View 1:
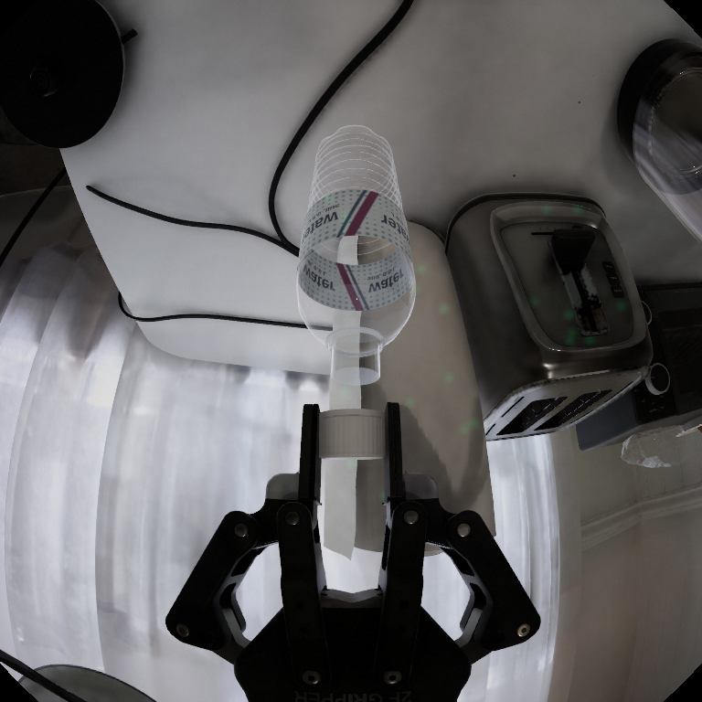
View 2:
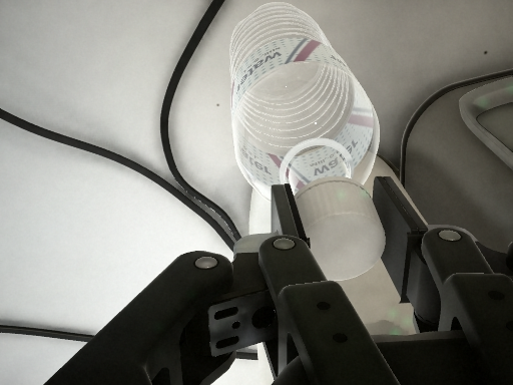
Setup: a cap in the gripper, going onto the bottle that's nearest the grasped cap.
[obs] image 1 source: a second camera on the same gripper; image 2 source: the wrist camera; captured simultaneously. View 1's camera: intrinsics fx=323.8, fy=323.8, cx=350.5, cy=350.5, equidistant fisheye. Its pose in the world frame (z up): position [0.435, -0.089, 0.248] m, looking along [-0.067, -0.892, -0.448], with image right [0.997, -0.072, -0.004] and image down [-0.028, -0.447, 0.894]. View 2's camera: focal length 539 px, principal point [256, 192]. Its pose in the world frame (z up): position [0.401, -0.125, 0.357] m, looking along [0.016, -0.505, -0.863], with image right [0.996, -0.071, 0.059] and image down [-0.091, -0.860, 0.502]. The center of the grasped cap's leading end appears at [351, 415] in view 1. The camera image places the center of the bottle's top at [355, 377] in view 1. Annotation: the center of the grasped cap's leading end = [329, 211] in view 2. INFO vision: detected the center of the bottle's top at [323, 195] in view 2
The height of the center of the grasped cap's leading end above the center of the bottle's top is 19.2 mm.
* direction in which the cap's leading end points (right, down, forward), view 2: [-0.07, -0.58, 0.81]
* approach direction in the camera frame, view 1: [0.00, -0.89, 0.45]
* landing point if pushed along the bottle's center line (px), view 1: [351, 372]
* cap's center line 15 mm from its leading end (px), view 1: [352, 451]
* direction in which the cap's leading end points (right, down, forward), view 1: [-0.01, -0.93, 0.37]
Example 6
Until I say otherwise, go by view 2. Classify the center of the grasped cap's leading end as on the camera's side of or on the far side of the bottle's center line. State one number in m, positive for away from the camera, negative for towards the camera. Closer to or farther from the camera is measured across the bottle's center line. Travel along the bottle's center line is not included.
-0.0055
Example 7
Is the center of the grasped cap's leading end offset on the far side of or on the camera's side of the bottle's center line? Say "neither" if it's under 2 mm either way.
camera's side
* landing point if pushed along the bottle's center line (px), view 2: [320, 182]
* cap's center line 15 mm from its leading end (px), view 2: [339, 242]
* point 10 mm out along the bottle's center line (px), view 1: [355, 398]
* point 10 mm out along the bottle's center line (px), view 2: [328, 210]
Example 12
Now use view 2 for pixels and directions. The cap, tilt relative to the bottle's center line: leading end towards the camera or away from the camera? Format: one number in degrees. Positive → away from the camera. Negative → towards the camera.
-5.1
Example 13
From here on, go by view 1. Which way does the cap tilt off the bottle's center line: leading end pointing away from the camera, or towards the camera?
towards
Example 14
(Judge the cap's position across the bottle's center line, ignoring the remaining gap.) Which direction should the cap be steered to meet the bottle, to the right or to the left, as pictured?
It should be steered to the right.
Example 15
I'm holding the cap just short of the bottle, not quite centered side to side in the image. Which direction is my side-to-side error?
Leftward.
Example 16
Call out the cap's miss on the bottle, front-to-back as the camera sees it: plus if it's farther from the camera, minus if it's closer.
-5.3 mm
